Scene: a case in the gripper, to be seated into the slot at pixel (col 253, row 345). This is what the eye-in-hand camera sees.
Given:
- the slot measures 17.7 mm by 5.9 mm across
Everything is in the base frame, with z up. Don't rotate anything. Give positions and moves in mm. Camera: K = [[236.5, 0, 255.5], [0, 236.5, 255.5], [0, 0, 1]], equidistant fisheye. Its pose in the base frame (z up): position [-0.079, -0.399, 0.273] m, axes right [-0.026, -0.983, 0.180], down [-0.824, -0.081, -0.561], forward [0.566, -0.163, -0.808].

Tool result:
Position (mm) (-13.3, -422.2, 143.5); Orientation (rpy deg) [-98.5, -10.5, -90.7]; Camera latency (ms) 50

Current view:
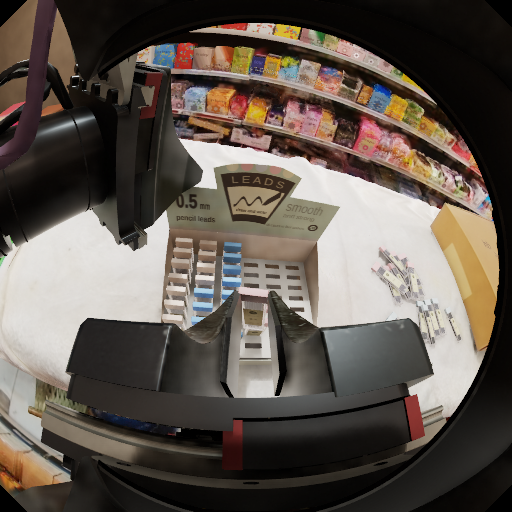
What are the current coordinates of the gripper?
(-13.3, -422.2, 143.5)
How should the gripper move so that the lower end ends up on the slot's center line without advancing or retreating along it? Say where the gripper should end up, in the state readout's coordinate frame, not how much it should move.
(-21.5, -428.5, 143.5)
